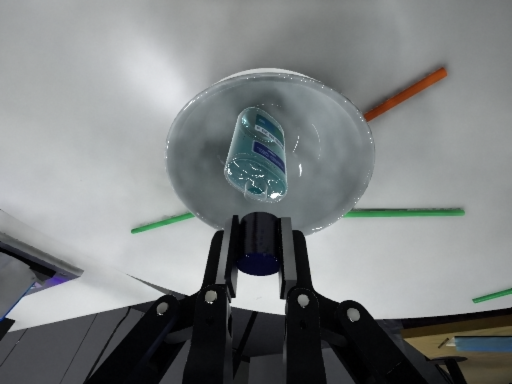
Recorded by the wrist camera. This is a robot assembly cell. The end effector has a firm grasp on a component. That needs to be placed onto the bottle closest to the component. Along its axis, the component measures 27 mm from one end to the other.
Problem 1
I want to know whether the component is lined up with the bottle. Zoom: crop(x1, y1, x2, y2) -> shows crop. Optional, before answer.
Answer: crop(180, 180, 320, 320)
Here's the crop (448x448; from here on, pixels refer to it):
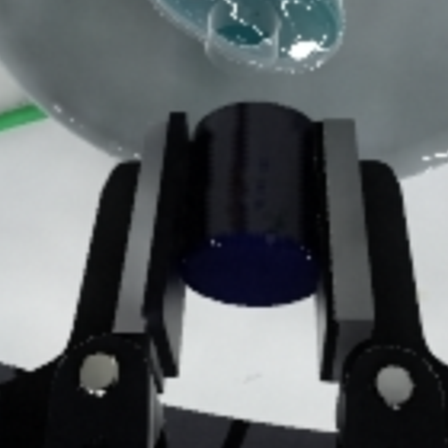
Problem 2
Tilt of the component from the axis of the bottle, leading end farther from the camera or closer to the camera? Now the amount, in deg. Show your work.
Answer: If it were straight, the component would be seen about 52° from end-on
It's seen about 54° from end-on
Its back end leans 54 - 52 = 2° farther from the camera, so its leading end points closer to the camera
Answer: 2 degrees closer
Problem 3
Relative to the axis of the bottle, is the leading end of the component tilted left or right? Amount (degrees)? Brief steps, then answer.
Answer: Leading end at [257, 140]
20 mm back along its center line: [254, 239]
If it were straight, that would be at [251, 236]
The difference has a component of 2.8 px right
At about 6.06 px/mm, that's 2.8 / 6.06 = 0.5 mm
Its back end leans asin(0.5 / 20) = 1° that way, so its leading end points left
Answer: 1 degree left
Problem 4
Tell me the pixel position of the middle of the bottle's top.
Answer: [243, 21]
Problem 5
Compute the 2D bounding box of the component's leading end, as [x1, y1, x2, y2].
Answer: [192, 100, 321, 176]
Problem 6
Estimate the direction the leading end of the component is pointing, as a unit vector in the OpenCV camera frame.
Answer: [0.04, -0.72, 0.69]
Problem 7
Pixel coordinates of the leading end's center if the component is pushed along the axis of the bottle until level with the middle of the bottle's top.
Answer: [264, 23]
